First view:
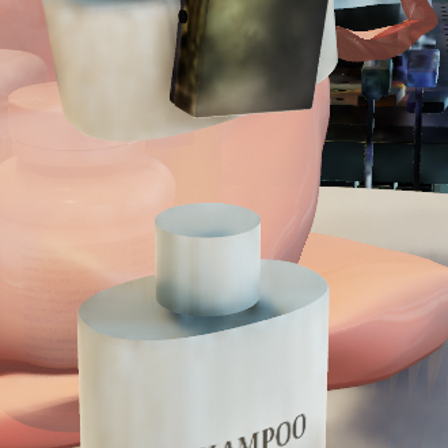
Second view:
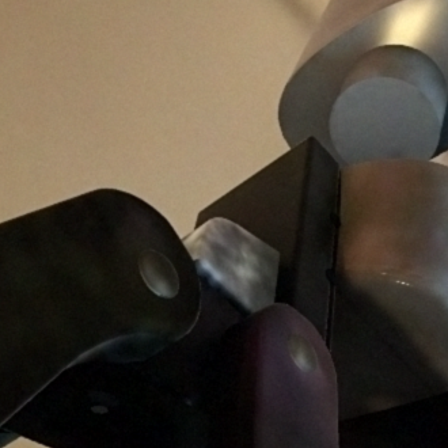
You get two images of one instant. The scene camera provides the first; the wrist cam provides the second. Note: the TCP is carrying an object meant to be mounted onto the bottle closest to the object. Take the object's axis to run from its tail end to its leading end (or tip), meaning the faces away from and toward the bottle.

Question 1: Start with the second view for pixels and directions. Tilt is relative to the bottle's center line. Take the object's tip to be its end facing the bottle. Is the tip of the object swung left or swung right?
It's swung right.
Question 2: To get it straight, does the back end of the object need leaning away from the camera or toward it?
Toward the camera
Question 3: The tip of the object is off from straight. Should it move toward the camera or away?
away
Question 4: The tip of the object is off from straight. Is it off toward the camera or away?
toward
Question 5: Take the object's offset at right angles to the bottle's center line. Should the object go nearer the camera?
Yes
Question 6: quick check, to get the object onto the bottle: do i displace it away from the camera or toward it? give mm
toward the camera, 6.5 mm
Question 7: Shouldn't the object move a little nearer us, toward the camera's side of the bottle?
Yes
